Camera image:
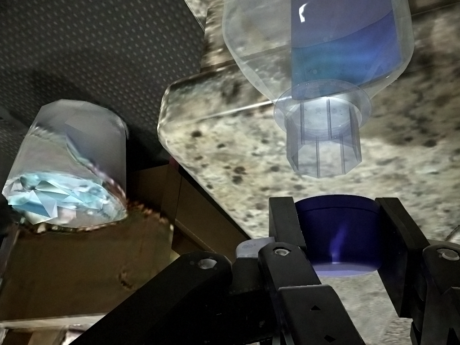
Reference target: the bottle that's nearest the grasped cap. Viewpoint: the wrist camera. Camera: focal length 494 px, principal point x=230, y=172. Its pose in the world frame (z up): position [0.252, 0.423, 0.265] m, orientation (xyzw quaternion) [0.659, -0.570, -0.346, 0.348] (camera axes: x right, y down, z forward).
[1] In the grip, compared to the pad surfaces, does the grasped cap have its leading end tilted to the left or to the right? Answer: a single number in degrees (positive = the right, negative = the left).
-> 1
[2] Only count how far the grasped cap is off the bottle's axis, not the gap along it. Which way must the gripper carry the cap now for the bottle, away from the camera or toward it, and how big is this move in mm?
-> Toward the camera, 14 mm.
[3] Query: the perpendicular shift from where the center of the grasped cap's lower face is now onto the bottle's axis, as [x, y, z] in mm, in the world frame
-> [12.9, 6.4, 0.0]
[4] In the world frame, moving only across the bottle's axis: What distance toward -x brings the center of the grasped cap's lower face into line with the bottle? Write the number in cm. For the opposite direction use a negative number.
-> -1.3
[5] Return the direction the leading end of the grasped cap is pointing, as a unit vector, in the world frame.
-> [0.17, 0.05, -0.98]
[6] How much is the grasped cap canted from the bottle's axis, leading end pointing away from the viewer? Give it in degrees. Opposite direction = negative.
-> -10
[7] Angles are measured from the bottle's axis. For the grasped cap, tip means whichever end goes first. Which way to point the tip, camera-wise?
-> Away from the camera.
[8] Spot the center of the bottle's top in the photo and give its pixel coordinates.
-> x=324, y=159
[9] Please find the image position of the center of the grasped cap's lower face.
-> x=333, y=208
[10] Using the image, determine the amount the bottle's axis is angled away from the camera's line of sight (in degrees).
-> 57
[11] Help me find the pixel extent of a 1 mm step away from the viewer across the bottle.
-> 1.7
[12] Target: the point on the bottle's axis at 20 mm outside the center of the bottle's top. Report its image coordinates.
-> x=326, y=215
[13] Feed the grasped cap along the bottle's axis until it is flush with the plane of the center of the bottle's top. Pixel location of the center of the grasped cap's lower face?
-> x=332, y=181
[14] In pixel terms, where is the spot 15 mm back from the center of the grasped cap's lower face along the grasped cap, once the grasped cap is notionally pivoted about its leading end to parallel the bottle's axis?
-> x=336, y=250
